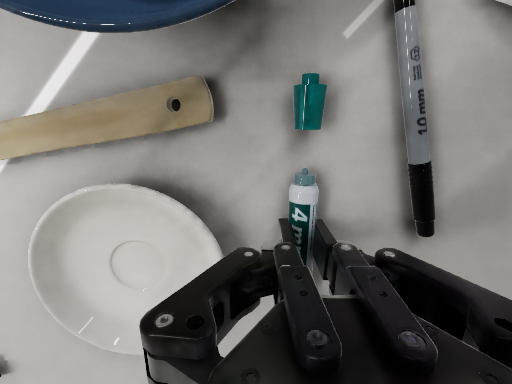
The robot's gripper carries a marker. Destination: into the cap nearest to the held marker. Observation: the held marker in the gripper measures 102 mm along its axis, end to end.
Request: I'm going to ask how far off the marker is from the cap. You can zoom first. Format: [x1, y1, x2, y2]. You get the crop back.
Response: [220, 100, 380, 260]
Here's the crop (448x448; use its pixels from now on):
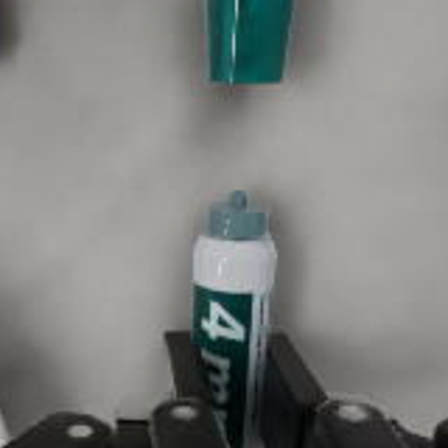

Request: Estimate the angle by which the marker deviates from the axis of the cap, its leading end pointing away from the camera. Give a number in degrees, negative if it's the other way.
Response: 1

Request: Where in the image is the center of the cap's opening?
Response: (245, 81)

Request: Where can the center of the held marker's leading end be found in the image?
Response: (238, 189)

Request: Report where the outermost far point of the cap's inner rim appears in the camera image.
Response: (245, 79)

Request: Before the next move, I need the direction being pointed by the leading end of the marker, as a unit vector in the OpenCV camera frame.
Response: [0.01, -0.96, -0.27]

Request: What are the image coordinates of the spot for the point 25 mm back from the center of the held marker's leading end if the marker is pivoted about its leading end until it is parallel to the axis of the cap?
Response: (231, 301)

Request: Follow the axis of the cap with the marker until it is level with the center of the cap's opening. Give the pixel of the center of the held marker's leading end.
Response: (245, 80)
